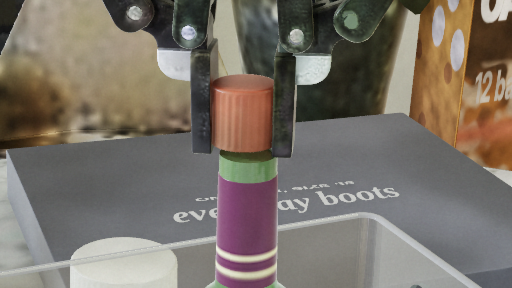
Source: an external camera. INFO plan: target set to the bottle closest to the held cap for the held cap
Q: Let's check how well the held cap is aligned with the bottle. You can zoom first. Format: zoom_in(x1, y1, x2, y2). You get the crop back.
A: zoom_in(190, 50, 310, 170)
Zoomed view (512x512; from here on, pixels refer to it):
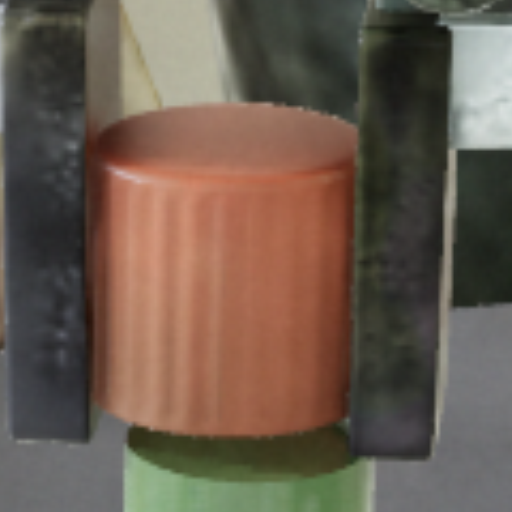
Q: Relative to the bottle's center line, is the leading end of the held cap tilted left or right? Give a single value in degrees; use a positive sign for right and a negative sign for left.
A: 0
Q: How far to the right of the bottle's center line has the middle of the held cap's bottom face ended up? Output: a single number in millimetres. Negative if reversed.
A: -2
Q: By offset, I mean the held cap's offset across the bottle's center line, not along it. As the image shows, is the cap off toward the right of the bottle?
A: No
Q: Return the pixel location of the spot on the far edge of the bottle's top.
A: [250, 394]
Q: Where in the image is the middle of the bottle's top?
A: [250, 437]
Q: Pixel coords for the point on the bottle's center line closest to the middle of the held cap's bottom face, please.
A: [250, 406]
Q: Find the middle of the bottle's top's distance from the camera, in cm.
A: 39.8 cm
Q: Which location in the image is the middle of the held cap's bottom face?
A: [229, 390]
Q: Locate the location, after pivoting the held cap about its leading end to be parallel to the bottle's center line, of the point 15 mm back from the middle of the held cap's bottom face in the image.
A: [232, 218]
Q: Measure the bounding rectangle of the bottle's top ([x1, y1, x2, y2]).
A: [126, 394, 373, 481]
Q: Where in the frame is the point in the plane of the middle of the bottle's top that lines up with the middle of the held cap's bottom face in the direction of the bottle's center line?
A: [229, 421]
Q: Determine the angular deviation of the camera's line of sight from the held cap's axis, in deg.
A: 70°
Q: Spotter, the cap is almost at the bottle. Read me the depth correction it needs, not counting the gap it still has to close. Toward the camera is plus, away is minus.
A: +4 mm
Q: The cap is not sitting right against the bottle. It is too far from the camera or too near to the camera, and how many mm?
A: Too far from the camera, by 4 mm.
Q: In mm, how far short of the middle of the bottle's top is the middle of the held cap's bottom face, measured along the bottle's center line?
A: 3 mm
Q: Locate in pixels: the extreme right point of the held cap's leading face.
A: [373, 392]
